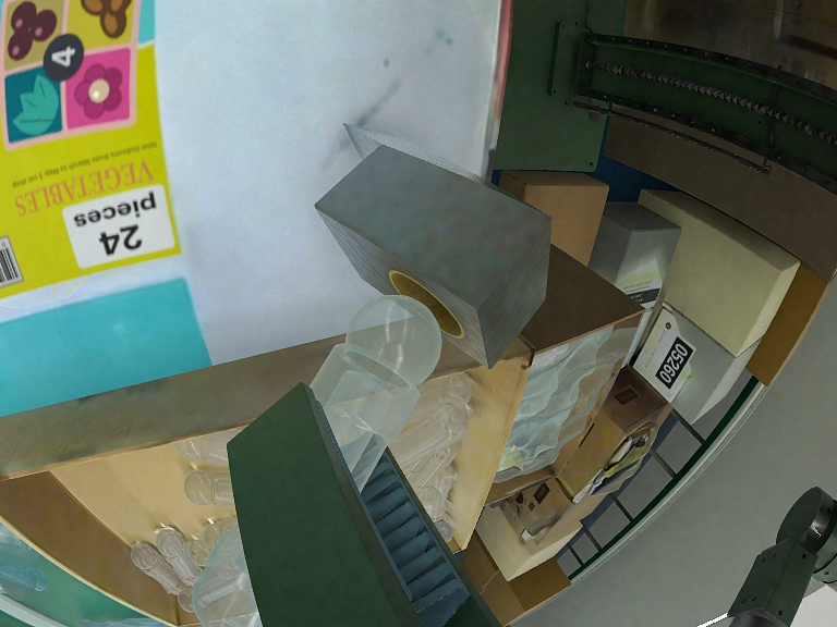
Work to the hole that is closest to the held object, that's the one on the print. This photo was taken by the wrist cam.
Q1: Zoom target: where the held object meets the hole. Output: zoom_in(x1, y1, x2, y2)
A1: zoom_in(280, 190, 550, 460)
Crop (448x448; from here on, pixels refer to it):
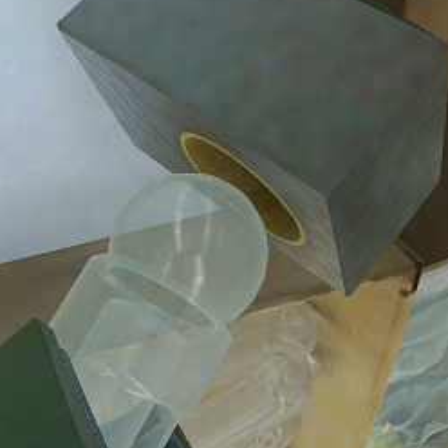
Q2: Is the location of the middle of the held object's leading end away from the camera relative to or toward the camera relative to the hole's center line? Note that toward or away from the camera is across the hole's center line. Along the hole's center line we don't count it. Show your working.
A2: Leading end at x=225, y=189, hole at x=241, y=190
Gap along the axis ≈ 2.2 mm
Pushed straight in, it lands at x=235, y=179
Its miss has a component of 4.7 px toward the camera
Scale that way ≈ 1.55 px/mm
Offset = 4.7 / 1.55 = 3.0 mm
Answer: toward
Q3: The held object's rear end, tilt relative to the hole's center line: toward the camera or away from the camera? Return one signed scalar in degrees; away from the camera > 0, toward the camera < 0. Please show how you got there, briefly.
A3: If it were straight, the held object would be seen about 77° from end-on
It's seen about 67° from end-on
Its rear end leans 77 - 67 = 10° toward the camera, so its leading end points away from the camera
Answer: -10
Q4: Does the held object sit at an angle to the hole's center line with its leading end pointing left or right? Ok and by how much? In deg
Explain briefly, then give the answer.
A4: Leading end at x=225, y=189
30 mm back along its center line: x=125, y=362
If it were straight, that would be at x=93, y=338
The difference has a component of 38.7 px right
At about 7.01 px/mm, that's 38.7 / 7.01 = 5.5 mm
Its rear end leans asin(5.5 / 30) = 11° that way, so its leading end points left
Answer: left, 11°
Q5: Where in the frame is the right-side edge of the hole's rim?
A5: x=297, y=241
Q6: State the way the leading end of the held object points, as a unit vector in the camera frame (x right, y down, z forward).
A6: [0.46, -0.80, 0.37]
